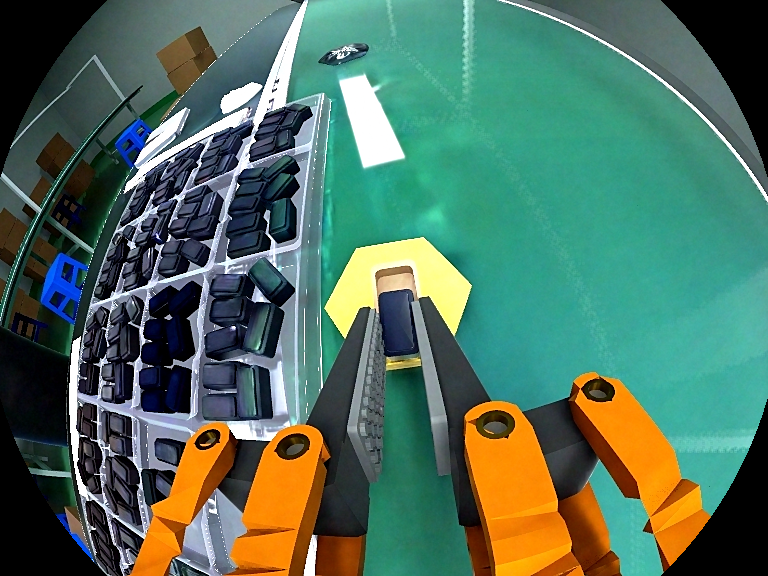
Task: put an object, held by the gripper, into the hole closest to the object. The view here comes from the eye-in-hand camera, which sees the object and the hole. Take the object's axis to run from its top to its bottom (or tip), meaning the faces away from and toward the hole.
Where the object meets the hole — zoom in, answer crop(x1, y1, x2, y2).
crop(310, 250, 520, 460)
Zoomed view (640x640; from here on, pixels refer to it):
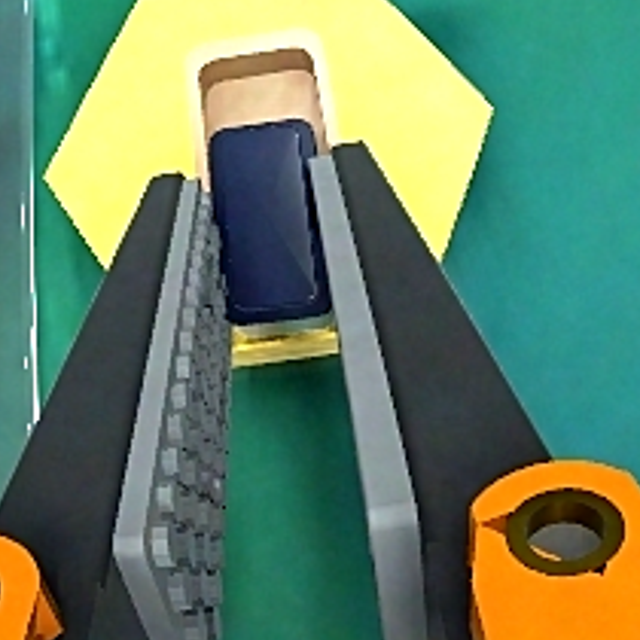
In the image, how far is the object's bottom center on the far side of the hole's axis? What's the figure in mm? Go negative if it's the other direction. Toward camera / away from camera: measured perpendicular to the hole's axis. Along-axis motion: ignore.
-15.6
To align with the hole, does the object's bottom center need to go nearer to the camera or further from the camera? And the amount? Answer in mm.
further, 15.6 mm
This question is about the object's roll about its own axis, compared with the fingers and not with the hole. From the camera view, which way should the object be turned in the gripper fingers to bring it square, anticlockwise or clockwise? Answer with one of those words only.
anticlockwise
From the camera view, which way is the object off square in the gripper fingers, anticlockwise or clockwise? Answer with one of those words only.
clockwise
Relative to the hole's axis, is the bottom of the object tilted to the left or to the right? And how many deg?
right, 1°
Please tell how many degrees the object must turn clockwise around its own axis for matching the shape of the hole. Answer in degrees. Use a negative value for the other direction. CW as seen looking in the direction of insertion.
-1
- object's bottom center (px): [277, 240]
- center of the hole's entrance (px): [265, 142]
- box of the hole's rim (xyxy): [196, 43, 342, 249]
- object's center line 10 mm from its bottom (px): [269, 220]
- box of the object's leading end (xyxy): [219, 145, 340, 340]
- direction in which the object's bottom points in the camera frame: [0.16, 0.40, 0.90]
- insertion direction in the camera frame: [0.14, 0.41, 0.90]
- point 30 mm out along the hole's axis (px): [240, 44]
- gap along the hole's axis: 1.4 mm
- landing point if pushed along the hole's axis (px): [278, 243]
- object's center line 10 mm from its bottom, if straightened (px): [271, 219]
